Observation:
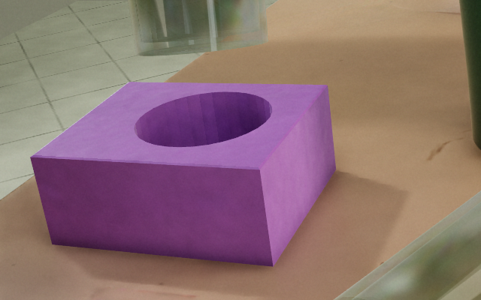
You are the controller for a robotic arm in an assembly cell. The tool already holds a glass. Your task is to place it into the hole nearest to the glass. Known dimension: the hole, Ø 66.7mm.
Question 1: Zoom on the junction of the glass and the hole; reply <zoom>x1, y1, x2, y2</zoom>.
<zoom>30, 0, 300, 270</zoom>
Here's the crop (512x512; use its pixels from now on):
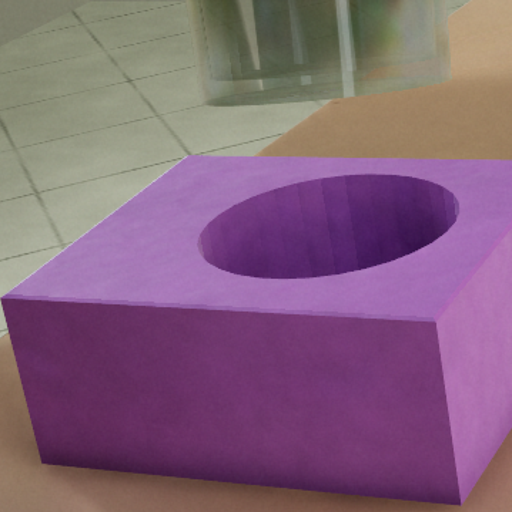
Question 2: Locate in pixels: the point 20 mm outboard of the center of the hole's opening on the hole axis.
(316, 149)
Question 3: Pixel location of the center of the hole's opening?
(328, 223)
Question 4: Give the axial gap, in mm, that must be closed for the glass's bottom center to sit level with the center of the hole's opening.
33.9 mm
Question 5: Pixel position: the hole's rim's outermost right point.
(459, 202)
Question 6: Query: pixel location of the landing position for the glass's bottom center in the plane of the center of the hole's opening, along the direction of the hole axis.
(346, 216)
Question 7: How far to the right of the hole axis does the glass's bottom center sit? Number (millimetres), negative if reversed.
4.8
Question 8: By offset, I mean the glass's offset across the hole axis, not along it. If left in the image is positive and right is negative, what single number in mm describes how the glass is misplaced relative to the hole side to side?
-4.8 mm
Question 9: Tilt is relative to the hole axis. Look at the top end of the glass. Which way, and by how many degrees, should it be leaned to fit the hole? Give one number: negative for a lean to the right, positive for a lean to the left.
+3°
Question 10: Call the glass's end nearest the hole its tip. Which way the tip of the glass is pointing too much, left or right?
It points too much to the left.
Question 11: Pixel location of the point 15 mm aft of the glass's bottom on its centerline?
(320, 29)
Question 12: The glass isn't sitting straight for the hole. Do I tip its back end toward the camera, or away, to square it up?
Toward
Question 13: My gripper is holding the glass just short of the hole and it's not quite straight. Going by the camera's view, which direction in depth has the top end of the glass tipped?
Away from the camera
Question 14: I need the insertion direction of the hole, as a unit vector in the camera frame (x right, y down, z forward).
[0.13, 0.90, 0.41]
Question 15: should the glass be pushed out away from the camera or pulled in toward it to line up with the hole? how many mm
pulled in toward the camera, 2.4 mm
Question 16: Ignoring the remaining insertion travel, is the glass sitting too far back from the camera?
Yes.
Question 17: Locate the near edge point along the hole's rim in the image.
(335, 274)
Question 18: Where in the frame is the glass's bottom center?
(326, 90)
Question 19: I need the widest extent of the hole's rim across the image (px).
264 px
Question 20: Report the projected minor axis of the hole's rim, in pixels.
97 px
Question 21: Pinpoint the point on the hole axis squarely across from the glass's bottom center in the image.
(307, 96)
